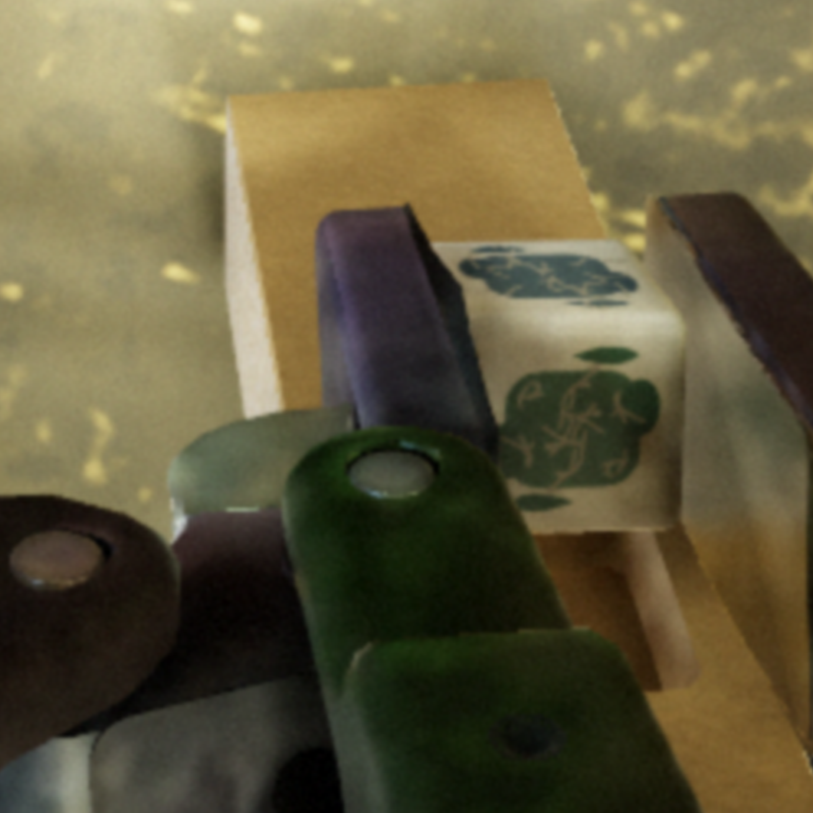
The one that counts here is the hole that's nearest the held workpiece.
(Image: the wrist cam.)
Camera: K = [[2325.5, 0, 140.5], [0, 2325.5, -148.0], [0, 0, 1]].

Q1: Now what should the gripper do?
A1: Tilt the held workpiece's tail end 3° right and 19° to the near side, pivoting on its leading end. Move the held workpiece 2.0 mm to the near side. Then slide it straight in.
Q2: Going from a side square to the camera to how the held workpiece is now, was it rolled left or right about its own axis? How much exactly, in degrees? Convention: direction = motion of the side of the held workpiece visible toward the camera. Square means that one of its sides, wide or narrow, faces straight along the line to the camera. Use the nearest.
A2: 14° right
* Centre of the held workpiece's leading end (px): x=542, y=486
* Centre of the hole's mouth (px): x=530, y=585
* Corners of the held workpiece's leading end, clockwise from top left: x=411, y=440, x=622, y=435, x=685, y=536, x=453, y=541
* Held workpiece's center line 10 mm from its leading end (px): x=548, y=354
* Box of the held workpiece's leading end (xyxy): [411, 435, 685, 541]
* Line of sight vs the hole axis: 44°
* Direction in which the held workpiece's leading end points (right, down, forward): [-0.01, 0.98, 0.18]
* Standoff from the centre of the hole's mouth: 7.8 mm
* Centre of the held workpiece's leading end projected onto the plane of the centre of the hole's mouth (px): x=535, y=564
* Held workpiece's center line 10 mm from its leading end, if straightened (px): x=552, y=380
